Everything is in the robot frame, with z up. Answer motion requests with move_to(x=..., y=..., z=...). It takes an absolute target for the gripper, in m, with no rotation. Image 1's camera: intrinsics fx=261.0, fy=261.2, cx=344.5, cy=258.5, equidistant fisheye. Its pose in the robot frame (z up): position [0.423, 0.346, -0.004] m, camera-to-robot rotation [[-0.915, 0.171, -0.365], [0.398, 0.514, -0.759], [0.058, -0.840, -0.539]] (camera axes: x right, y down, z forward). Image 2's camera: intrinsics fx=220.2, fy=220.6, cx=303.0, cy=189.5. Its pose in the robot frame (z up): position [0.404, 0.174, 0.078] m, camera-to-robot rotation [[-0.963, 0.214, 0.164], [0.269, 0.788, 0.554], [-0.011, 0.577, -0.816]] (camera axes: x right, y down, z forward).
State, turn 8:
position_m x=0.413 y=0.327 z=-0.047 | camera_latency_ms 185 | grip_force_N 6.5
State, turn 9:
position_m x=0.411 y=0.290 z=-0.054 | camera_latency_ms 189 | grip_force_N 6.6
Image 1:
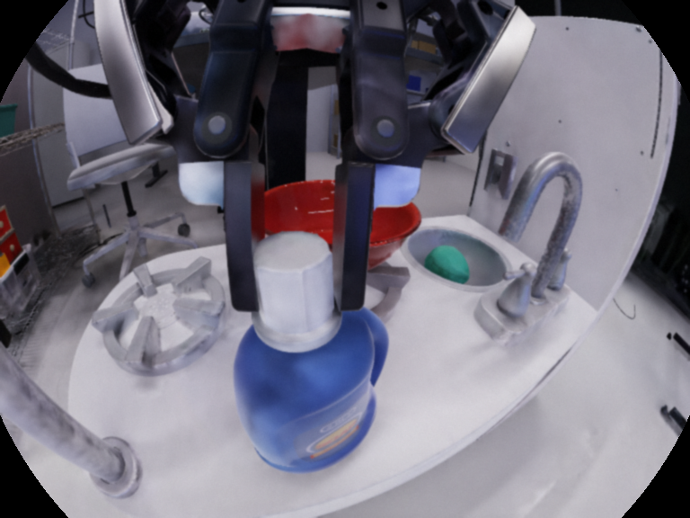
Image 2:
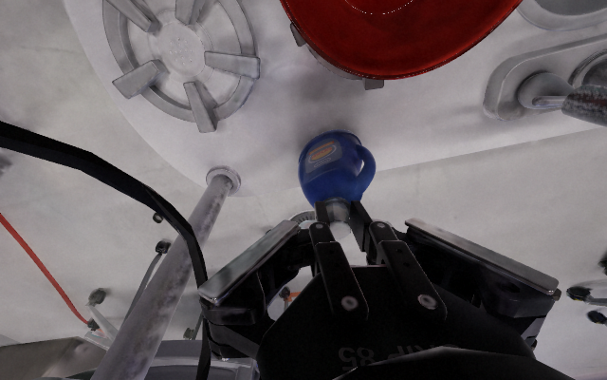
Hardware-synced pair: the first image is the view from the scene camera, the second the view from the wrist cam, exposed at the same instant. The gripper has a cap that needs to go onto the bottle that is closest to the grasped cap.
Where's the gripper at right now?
x=0.411 y=0.290 z=-0.054
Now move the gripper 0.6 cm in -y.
move_to(x=0.411, y=0.284, z=-0.054)
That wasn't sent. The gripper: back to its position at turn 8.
move_to(x=0.413, y=0.327, z=-0.047)
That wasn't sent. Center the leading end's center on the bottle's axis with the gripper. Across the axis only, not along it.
move_to(x=0.409, y=0.288, z=-0.054)
